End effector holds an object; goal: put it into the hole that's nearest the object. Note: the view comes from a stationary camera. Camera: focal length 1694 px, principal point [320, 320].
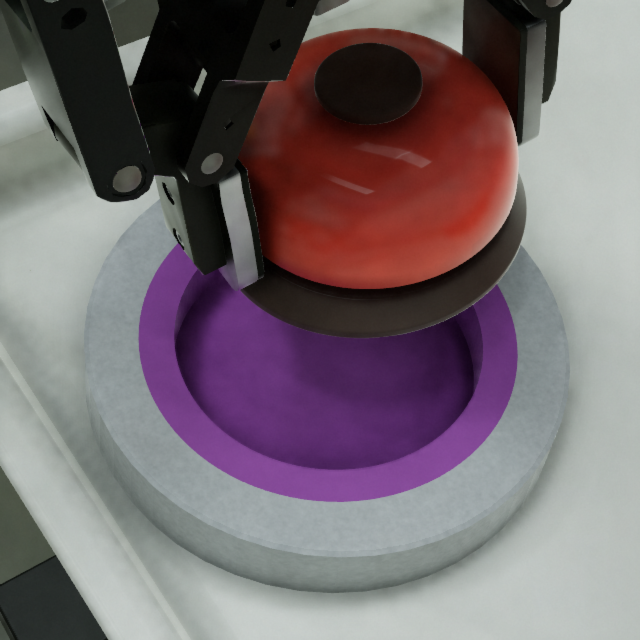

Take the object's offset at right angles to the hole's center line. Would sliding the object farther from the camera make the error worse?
Yes
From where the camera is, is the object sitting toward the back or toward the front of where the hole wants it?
back
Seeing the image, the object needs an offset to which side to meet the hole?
The left
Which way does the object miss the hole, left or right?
right
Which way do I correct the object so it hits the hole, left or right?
left
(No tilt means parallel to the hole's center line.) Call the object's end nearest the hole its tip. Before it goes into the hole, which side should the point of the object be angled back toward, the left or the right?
It should be angled back toward the left.
